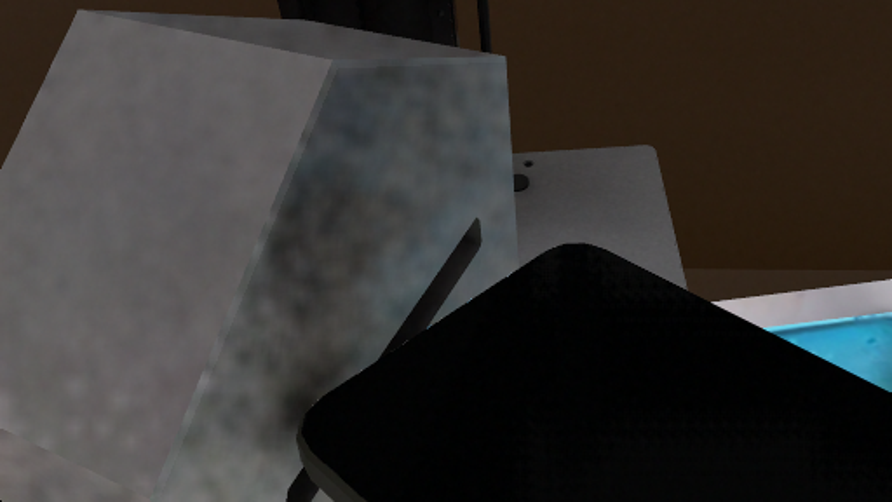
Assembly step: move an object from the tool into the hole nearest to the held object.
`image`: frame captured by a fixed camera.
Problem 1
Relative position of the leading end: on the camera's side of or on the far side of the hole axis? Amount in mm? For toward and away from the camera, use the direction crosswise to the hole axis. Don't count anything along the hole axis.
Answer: camera's side, 8.0 mm

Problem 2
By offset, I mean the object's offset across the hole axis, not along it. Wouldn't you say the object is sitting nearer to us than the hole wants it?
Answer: Yes

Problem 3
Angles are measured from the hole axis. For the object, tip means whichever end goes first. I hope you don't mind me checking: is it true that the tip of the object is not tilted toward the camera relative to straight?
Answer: Yes

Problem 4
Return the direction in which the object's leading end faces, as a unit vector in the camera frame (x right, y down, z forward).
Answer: [-0.69, -0.40, 0.61]

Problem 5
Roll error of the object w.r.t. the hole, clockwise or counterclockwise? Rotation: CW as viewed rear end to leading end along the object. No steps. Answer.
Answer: clockwise

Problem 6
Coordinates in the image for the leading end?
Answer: x=441, y=328

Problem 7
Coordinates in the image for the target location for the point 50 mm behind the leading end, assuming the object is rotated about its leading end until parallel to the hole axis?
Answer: x=709, y=414

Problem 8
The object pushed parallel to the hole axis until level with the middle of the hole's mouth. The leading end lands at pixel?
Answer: x=392, y=312

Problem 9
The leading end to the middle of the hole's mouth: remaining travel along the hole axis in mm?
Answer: 10.6 mm
